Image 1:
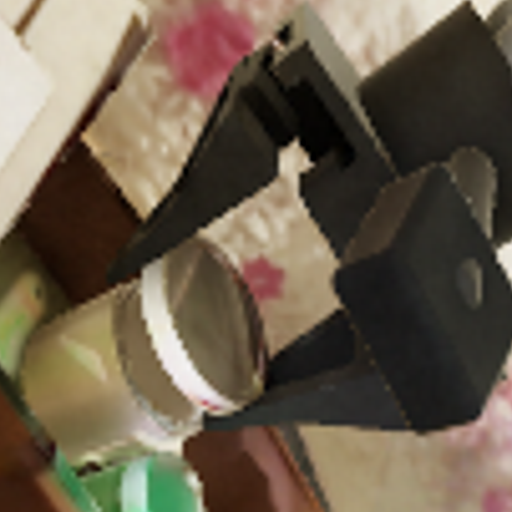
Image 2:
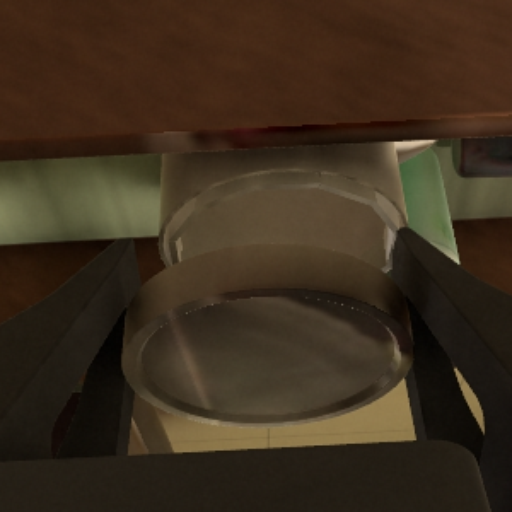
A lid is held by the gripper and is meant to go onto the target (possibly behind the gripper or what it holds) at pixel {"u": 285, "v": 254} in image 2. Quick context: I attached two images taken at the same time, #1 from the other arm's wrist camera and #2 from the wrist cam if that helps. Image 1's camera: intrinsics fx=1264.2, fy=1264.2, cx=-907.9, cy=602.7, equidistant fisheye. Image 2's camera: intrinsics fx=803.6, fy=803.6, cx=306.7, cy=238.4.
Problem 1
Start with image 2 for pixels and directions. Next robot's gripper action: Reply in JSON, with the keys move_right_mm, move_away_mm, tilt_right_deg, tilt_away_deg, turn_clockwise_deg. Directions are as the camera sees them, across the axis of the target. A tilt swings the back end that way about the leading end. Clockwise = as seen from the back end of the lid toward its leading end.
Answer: {"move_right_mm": 4.2, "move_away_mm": 0.2, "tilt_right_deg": 0, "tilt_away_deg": 3, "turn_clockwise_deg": 0}
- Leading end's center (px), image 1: (197, 326)
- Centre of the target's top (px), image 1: (169, 354)
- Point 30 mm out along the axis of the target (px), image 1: (235, 324)
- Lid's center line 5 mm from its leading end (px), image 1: (208, 321)
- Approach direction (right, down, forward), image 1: [0.00, 0.13, 0.99]
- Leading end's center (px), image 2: (268, 325)
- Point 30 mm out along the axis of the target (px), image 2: (294, 394)
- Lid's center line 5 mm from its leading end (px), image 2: (269, 349)
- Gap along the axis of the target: 16.0 mm
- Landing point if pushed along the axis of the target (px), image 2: (264, 254)
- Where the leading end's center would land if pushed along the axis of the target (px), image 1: (162, 342)
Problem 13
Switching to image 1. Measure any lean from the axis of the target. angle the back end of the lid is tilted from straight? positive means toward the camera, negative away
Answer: -3°
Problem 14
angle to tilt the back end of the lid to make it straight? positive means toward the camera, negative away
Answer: +3°
